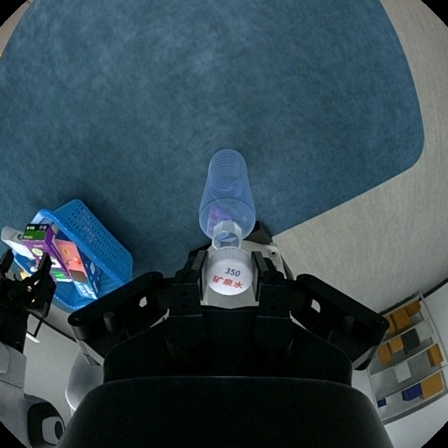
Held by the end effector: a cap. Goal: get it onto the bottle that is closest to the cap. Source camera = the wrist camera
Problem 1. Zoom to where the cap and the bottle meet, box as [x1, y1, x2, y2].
[170, 200, 280, 310]
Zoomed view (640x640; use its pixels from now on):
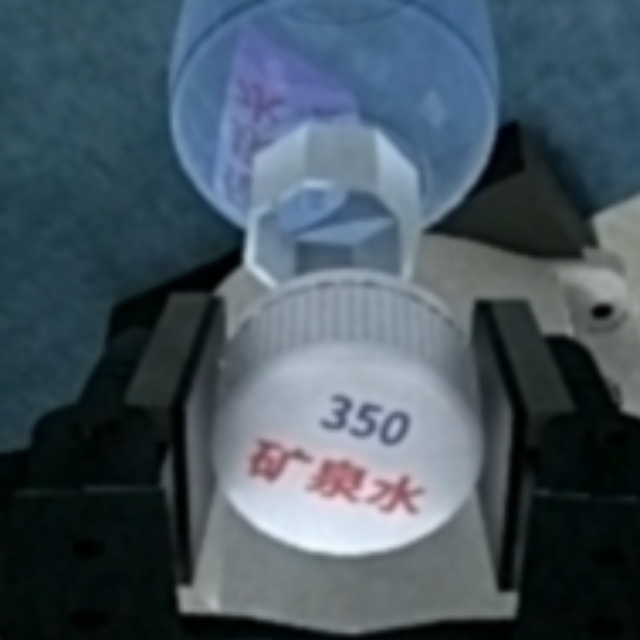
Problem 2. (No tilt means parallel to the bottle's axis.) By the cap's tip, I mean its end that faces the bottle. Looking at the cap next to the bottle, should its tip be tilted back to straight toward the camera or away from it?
Its tip should be tilted back toward the camera.
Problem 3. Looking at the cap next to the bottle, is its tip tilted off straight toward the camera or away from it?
Its tip is tilted off away from the camera.
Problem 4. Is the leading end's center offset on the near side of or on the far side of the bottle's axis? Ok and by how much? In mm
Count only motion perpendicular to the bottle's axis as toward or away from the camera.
5.2 mm to the near side
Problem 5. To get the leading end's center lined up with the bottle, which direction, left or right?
left
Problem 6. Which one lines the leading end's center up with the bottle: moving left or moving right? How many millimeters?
2.4 mm left
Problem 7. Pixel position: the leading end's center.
(348, 377)
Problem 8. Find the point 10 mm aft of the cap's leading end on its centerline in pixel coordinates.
(347, 425)
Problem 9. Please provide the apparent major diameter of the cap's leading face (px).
255
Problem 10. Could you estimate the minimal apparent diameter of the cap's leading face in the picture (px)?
206
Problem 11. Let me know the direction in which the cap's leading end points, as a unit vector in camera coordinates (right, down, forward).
[0.03, -0.42, 0.91]
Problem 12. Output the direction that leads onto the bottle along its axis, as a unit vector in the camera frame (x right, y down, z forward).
[0.02, -0.62, 0.78]
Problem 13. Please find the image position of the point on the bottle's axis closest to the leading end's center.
(329, 402)
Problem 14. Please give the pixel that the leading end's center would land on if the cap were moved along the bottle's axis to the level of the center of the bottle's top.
(348, 221)
